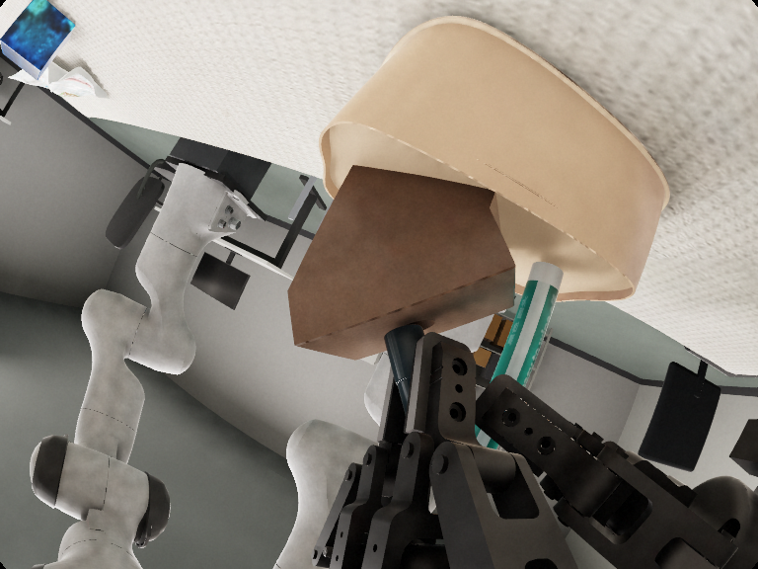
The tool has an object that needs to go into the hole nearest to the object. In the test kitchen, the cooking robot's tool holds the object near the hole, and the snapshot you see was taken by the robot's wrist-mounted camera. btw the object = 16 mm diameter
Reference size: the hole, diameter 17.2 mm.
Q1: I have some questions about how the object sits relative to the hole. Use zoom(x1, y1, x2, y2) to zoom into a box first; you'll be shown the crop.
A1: zoom(320, 270, 450, 400)
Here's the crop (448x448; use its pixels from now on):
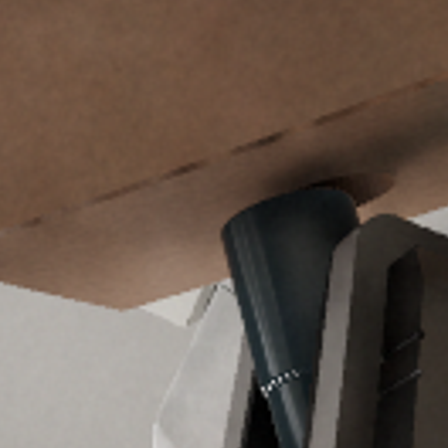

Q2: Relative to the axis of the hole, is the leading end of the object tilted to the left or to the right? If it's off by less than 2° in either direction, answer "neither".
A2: neither

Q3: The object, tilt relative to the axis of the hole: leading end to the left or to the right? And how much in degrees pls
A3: Left, 1°

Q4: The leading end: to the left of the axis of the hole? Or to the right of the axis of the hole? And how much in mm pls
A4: Left, 5.4 mm

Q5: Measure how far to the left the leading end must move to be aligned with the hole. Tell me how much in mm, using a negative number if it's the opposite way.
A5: -5.4

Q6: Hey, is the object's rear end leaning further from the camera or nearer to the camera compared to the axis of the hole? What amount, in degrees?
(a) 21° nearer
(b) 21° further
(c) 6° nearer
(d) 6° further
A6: c

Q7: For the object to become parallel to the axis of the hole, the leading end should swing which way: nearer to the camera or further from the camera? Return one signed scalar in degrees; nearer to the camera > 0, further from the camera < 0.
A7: 6

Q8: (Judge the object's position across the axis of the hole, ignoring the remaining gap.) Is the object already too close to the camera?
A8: Yes

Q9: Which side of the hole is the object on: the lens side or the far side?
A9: the lens side
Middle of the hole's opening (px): (328, 199)
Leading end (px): (286, 218)
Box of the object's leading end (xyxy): [219, 186, 353, 246]
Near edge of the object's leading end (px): (278, 193)
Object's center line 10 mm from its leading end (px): (309, 298)
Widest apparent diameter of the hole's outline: 140 px
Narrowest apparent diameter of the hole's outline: 36 px
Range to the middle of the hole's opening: 13.7 cm
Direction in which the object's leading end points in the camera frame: [-0.22, -0.84, 0.50]
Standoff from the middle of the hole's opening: 3.1 mm
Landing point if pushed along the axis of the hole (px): (280, 193)
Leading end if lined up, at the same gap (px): (335, 222)
